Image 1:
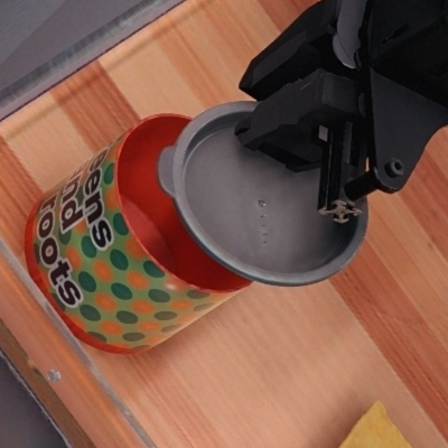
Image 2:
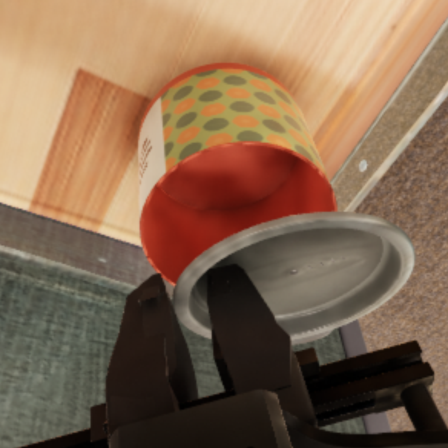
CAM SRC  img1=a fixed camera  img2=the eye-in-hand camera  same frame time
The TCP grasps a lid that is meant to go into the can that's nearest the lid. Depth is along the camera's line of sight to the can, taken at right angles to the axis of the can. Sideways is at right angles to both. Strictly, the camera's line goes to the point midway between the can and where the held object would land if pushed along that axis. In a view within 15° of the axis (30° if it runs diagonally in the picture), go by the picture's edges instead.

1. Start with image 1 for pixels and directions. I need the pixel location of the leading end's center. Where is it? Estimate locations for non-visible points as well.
(262, 201)
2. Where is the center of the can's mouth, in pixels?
(195, 202)
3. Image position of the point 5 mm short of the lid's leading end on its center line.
(268, 193)
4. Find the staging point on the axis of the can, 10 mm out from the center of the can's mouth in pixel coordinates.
(214, 189)
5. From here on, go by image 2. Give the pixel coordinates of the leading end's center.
(289, 271)
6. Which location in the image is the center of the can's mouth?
(240, 230)
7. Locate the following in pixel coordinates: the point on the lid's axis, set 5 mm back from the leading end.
(293, 286)
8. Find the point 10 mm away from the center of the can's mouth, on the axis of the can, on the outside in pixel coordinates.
(244, 251)
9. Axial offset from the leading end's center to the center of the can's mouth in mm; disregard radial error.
29 mm
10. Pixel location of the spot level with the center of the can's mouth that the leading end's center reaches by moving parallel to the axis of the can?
(272, 208)
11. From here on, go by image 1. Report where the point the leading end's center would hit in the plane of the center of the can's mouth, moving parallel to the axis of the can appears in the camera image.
(208, 238)
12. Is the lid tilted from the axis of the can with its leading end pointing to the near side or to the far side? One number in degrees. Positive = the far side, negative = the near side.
+11
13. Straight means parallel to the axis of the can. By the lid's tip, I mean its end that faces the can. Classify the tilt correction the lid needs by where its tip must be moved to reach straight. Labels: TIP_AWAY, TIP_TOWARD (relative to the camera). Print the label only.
TIP_TOWARD
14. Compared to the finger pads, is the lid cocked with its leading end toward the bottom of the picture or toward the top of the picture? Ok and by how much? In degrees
4 deg down
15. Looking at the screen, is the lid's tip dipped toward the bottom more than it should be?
Yes
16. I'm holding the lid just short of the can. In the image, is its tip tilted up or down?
Down
